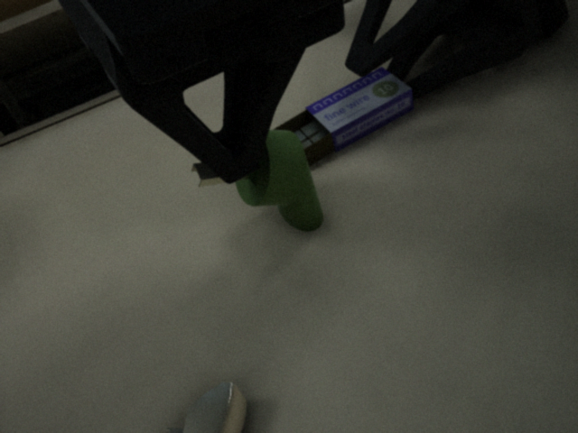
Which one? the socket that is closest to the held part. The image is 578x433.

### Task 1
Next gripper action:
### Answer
Swing the held part's rear end 7° toward the top of the picture, pivoting on its leading end. Turn it 17° counterclockwise, as seen from its rear end. Move the held part 2.9 mm to the far side. Then push it straight in.

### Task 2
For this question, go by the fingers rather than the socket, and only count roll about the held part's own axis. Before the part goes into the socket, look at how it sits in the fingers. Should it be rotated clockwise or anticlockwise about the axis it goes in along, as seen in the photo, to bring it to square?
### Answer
It should be rotated anticlockwise.

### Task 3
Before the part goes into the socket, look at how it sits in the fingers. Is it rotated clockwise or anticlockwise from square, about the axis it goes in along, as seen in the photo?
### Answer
It's rotated clockwise from square.

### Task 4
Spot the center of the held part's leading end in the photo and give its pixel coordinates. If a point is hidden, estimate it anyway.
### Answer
x=248, y=167

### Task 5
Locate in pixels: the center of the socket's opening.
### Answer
x=250, y=167

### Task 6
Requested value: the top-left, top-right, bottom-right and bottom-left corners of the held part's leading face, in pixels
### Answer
x=246, y=156, x=254, y=171, x=251, y=178, x=243, y=163

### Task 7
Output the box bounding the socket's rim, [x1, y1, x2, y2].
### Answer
[241, 150, 260, 186]

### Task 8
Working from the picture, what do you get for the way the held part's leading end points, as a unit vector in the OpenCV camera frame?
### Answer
[0.83, -0.17, 0.53]

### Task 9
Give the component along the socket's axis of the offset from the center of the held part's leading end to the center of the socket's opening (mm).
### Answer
2.6 mm

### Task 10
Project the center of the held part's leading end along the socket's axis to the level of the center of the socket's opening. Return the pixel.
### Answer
x=254, y=167
